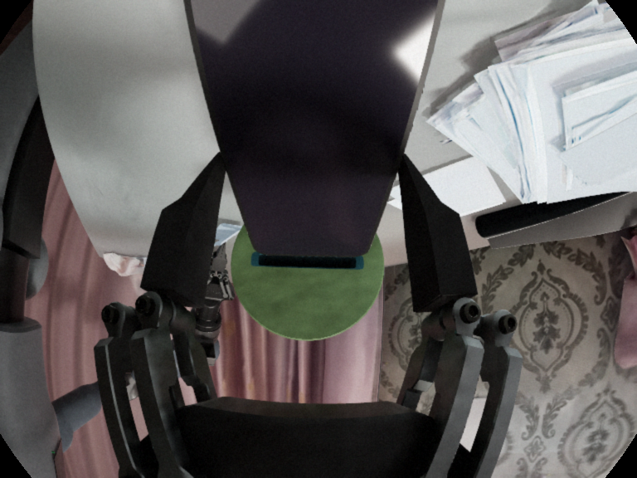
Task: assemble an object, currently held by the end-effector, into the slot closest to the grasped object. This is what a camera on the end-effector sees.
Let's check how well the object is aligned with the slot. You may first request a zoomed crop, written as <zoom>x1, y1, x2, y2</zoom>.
<zoom>140, 0, 480, 340</zoom>
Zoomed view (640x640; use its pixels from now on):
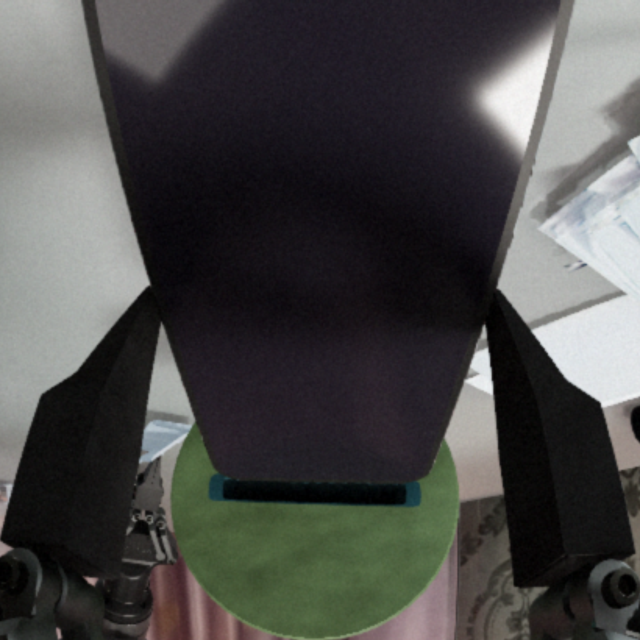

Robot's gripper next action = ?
Tilt the object's back end 14 deg down in the image, pivoting on its leading end. Move the object 3 mm left. Then guide it straight in.
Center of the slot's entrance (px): (314, 490)
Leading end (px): (322, 473)
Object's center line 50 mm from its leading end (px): (322, 372)
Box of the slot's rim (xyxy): [221, 475, 406, 504]
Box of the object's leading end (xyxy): [228, 460, 415, 485]
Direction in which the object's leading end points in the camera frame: [-0.02, 0.53, 0.85]

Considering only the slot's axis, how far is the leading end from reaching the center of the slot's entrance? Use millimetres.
Unclear from nearly end-on: about 10 to 29 mm. A look from the side would settle it.
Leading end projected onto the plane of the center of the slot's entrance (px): (322, 490)
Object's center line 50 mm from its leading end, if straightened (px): (322, 416)
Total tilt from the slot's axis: 14 deg
